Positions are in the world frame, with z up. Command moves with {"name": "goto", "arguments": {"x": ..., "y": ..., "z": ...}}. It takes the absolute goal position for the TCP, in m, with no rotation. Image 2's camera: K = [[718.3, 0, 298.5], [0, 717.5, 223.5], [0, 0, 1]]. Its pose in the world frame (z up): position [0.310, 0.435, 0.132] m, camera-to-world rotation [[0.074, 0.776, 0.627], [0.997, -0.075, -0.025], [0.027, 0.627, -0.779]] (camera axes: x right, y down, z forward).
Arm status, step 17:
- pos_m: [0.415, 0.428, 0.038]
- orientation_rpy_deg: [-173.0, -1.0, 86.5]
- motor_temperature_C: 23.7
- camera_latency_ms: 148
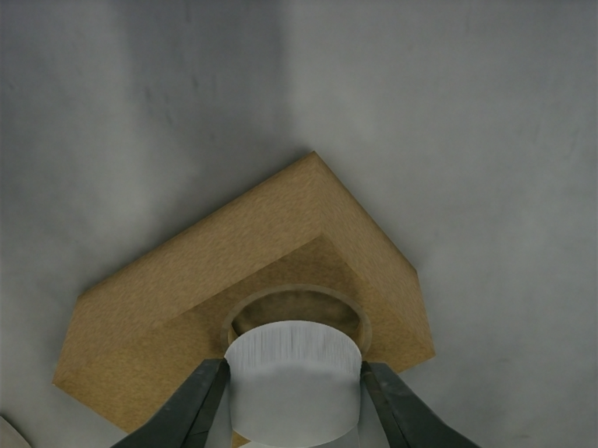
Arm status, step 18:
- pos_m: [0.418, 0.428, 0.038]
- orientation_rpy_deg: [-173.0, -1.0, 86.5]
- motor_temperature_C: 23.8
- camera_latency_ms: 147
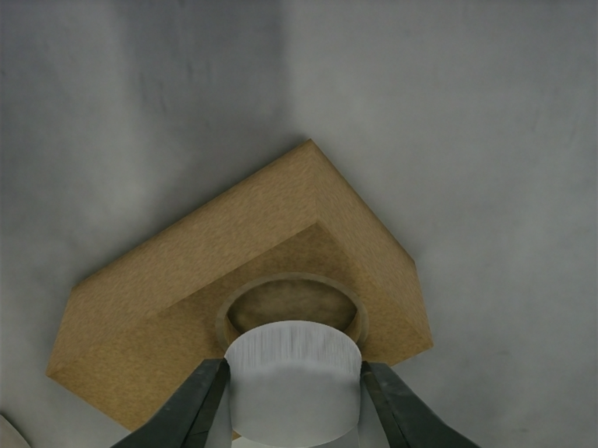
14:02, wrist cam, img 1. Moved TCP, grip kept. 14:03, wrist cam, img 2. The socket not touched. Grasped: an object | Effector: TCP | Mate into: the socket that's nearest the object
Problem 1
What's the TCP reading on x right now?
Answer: 0.418 m
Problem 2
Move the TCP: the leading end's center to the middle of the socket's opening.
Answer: {"name": "goto", "arguments": {"x": 0.416, "y": 0.428, "z": 0.030}}
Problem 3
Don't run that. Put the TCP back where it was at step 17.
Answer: {"name": "goto", "arguments": {"x": 0.415, "y": 0.428, "z": 0.038}}
